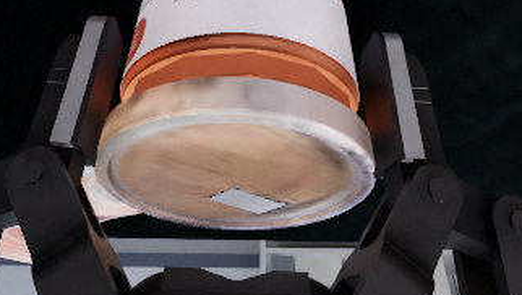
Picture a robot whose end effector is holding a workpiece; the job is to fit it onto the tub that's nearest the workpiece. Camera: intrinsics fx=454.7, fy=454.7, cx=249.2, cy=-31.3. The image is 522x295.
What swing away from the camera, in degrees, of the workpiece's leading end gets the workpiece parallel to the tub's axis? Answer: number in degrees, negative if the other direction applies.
0

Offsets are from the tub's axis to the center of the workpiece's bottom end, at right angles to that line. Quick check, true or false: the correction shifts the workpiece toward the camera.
False

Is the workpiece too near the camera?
Yes

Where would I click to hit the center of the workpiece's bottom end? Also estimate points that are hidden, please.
(236, 150)

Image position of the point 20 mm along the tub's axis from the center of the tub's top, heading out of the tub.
(235, 198)

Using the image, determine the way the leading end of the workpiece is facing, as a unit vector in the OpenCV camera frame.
[0.02, -0.69, 0.73]

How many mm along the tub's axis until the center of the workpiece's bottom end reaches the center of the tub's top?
7 mm

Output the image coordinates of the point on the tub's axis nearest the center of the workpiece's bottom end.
(237, 156)

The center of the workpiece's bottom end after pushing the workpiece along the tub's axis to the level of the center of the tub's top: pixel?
(237, 130)

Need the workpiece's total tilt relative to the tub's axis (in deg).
0°
